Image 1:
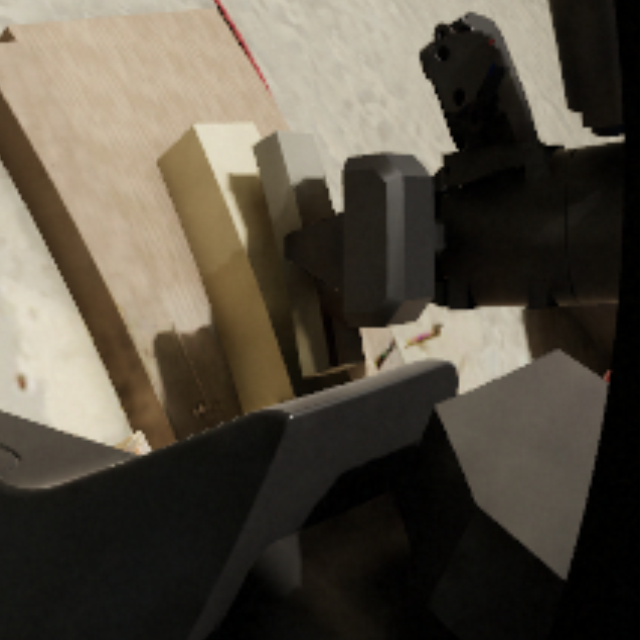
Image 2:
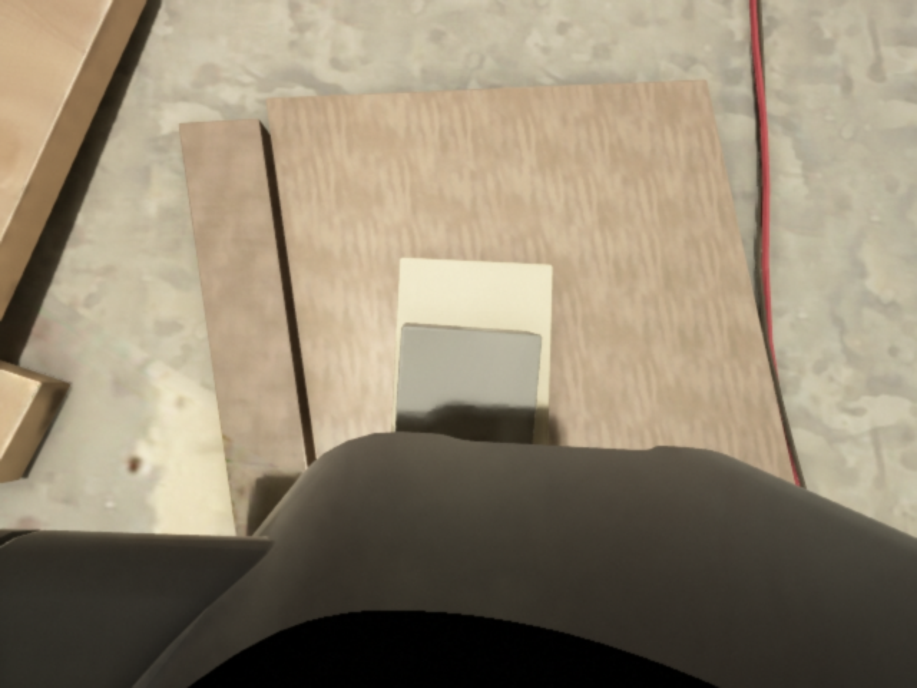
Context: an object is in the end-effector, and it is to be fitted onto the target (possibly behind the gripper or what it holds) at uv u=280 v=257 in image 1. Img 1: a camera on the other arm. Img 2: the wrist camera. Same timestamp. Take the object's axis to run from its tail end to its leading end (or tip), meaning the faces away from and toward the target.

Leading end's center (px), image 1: (298, 258)
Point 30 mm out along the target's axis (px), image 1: (319, 225)
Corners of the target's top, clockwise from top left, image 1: (192, 122), (254, 121), (356, 395), (299, 414)
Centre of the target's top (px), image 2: (469, 457)
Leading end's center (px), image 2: (454, 486)
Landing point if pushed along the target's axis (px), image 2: (454, 477)
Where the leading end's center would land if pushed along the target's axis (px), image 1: (280, 272)
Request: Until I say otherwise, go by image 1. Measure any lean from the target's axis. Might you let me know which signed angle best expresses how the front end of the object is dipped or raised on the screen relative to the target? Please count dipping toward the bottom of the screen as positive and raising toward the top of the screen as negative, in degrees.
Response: -10°
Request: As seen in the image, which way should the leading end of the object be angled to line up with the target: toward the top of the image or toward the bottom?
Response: bottom
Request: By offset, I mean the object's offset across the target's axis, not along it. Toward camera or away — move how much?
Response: 7 mm away from the camera.
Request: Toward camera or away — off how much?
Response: 7 mm toward the camera.
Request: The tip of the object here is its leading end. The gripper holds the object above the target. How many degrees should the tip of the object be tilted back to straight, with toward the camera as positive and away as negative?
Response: -2°
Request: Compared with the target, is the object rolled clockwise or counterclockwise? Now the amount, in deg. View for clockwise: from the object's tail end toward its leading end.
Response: Clockwise, 1°
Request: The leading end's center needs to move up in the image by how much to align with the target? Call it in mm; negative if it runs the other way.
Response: 6
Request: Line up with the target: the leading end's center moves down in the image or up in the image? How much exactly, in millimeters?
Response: Up, 6 mm
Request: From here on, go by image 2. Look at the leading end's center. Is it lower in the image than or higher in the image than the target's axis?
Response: Lower
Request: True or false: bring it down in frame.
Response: False
